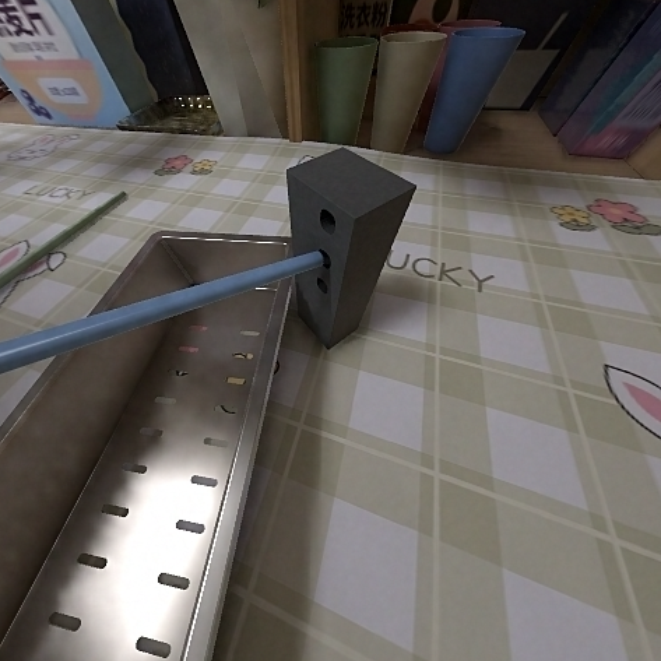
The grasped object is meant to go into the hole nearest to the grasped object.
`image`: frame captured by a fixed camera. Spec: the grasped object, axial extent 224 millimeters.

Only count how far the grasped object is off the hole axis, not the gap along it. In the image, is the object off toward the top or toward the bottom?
Top

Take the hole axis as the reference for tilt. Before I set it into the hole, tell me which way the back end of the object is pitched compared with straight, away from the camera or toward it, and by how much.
Away from the camera by 3°

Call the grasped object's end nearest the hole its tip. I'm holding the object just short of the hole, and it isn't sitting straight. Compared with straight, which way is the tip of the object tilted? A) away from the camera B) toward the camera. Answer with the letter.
B

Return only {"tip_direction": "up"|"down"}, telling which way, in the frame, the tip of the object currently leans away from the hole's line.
{"tip_direction": "down"}

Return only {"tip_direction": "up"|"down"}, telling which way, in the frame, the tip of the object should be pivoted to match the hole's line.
{"tip_direction": "up"}
